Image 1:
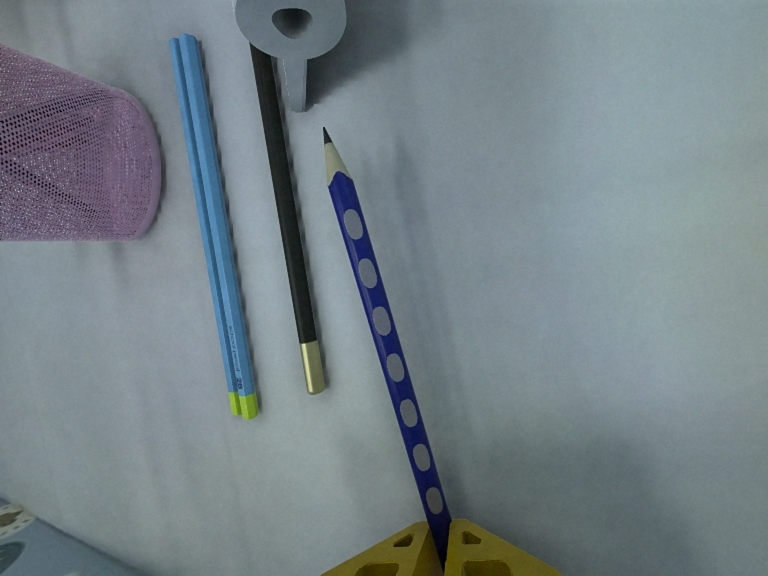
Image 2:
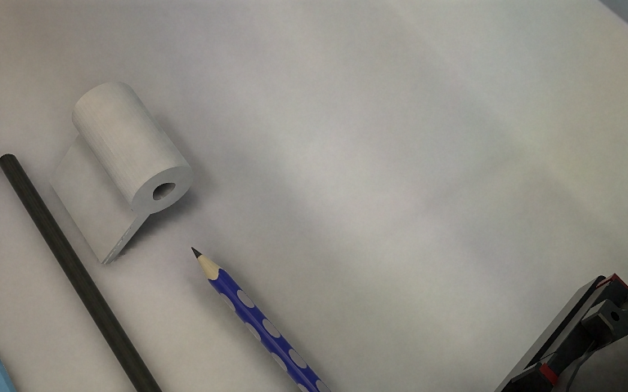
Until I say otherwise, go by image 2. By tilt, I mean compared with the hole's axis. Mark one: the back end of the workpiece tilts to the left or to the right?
right
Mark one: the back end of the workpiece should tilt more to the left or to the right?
left
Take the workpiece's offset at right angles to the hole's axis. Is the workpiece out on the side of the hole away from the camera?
Yes
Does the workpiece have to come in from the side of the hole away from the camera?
Yes
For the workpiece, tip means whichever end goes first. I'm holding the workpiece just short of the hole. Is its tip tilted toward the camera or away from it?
Toward the camera.
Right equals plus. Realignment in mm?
3 mm
